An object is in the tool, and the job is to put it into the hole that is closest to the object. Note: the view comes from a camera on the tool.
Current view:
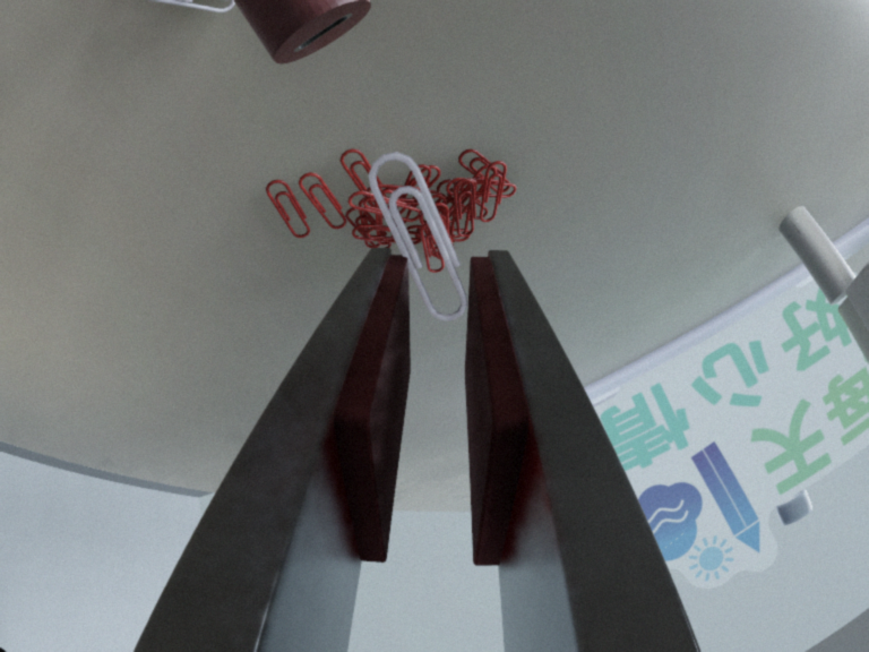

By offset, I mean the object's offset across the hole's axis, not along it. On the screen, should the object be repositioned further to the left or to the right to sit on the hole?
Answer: It should be repositioned further to the right.

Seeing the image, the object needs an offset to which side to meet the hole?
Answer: The right

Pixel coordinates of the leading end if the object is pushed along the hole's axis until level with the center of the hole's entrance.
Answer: [307, 36]

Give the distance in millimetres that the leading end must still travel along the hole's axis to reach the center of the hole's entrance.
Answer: 22.5 mm

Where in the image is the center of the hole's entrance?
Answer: [322, 32]

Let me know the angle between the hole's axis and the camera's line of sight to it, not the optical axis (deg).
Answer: 73.6°

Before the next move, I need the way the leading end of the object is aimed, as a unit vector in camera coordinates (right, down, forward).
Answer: [-0.39, -0.82, -0.42]

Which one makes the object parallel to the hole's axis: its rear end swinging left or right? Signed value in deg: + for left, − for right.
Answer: -7.3

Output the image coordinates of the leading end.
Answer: [383, 154]

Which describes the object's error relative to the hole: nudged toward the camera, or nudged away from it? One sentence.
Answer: It's nudged toward the camera.

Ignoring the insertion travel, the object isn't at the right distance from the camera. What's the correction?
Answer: Move it farther from the camera.

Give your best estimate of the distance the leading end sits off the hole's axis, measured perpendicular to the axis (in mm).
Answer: 3.8 mm
